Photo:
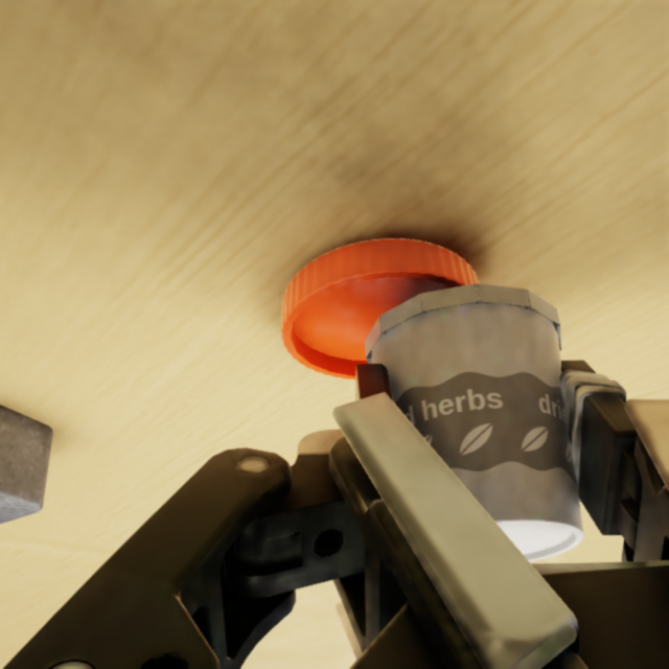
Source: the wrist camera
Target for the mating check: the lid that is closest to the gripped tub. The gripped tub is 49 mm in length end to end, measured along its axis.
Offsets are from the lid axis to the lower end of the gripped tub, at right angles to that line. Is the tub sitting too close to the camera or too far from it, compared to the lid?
Too close
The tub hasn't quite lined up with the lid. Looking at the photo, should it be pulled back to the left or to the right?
It should be pulled back to the left.
